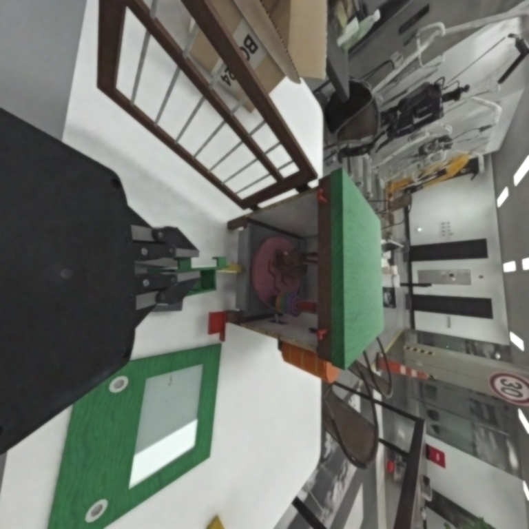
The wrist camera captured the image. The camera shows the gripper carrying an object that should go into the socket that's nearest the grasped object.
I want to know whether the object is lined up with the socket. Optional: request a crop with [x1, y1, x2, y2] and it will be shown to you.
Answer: [10, 190, 240, 420]
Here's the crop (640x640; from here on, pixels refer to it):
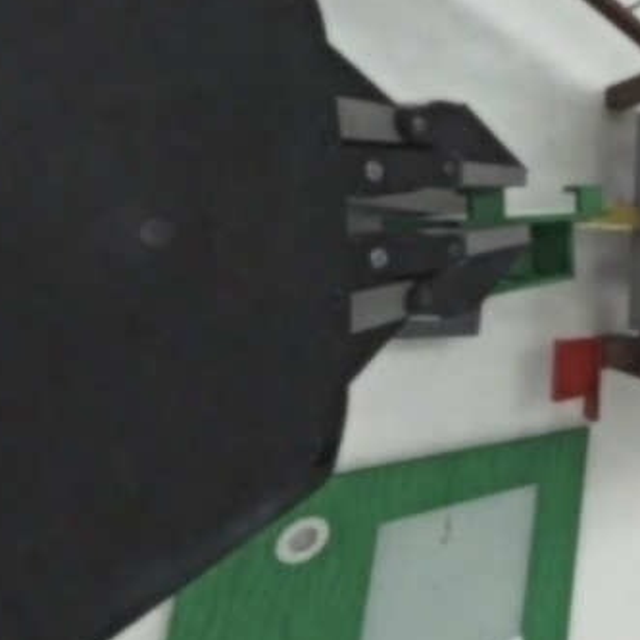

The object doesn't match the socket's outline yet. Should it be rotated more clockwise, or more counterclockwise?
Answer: It should be rotated more clockwise.

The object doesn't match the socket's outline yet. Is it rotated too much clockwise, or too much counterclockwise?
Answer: It's rotated too much counterclockwise.

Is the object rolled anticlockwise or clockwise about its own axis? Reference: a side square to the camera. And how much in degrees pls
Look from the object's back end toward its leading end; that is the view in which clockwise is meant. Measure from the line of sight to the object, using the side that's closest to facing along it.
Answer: anticlockwise, 10.5°

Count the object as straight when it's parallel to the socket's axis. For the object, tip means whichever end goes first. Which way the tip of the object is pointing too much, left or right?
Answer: It points too much to the left.

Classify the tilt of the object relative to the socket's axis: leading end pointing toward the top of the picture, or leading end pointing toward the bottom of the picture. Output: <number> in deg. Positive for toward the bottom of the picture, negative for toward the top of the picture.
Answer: -1.2

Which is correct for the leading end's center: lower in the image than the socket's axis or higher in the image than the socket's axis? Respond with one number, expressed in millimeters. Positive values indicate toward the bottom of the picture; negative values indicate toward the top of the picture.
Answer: 1.1

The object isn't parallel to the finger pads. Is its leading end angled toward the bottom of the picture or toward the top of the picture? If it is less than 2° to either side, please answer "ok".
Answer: ok

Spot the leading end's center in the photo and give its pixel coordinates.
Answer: (467, 250)

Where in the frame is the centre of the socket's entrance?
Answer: (367, 247)

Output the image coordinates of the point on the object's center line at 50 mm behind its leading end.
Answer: (543, 255)

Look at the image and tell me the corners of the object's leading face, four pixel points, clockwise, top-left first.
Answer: (380, 219), (530, 210), (533, 274), (385, 302)

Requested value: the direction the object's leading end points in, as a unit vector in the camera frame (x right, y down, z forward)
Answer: [-0.83, 0.01, 0.55]

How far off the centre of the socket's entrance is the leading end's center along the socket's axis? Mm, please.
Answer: Can't tell exactly when looking along the axis: roughly 14 to 40 mm. A look from the side would settle it.

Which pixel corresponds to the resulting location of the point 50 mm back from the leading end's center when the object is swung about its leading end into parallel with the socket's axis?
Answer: (517, 253)

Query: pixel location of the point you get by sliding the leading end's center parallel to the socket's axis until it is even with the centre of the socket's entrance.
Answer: (446, 249)

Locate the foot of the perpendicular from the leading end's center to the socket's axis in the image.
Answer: (382, 248)
